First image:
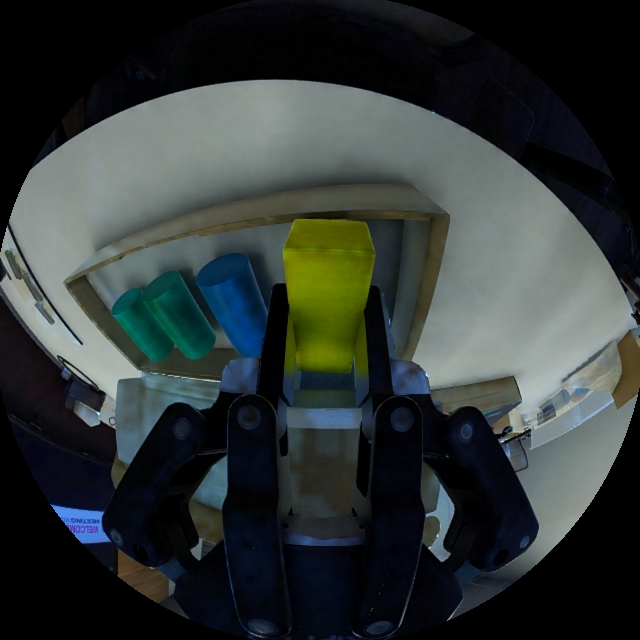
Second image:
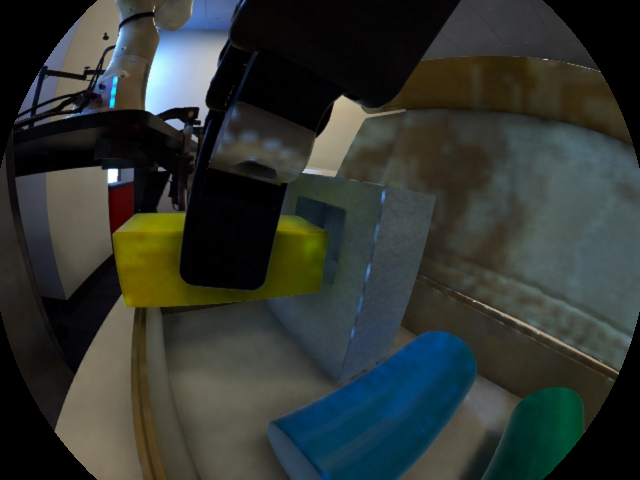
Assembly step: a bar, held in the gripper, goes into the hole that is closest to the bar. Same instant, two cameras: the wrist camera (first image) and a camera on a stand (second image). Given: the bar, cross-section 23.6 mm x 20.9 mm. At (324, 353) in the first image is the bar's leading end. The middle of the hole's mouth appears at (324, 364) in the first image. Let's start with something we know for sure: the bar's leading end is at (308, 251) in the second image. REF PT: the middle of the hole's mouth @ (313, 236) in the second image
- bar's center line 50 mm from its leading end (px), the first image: (328, 262)

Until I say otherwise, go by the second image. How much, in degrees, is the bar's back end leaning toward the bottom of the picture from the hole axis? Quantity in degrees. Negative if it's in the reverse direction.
-3

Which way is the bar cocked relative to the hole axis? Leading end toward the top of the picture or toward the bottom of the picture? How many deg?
down, 3 degrees
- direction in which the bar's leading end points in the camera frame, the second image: [0.86, -0.01, 0.51]
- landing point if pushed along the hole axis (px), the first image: (325, 355)
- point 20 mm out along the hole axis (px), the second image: (260, 240)
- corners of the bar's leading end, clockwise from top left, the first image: (301, 335), (349, 337), (350, 374), (297, 371)

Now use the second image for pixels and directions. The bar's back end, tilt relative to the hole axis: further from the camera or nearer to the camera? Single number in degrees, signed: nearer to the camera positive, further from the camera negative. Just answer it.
-6

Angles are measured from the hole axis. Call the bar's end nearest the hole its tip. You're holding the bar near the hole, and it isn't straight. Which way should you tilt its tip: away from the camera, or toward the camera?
away
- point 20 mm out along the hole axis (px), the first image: (320, 338)
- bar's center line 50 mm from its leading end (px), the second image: (158, 255)
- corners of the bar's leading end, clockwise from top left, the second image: (298, 215), (330, 231), (320, 293), (292, 265)
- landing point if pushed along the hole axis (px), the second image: (311, 250)

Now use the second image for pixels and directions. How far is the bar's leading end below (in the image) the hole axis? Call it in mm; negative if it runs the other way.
4.9

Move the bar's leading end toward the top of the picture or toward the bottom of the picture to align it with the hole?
up

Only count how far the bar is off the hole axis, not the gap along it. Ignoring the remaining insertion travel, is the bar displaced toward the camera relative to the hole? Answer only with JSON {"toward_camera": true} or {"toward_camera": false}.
{"toward_camera": false}

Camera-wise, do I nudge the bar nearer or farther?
nearer

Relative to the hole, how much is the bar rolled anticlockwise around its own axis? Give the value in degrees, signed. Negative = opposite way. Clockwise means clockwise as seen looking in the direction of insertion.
0

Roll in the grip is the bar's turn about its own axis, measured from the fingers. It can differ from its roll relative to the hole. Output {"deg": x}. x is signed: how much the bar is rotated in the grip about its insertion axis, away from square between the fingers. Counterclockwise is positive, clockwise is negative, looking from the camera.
{"deg": -2}

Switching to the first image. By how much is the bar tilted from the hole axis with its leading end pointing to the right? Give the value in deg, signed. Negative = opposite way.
-6

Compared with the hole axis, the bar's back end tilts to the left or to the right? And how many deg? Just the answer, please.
right, 6 degrees
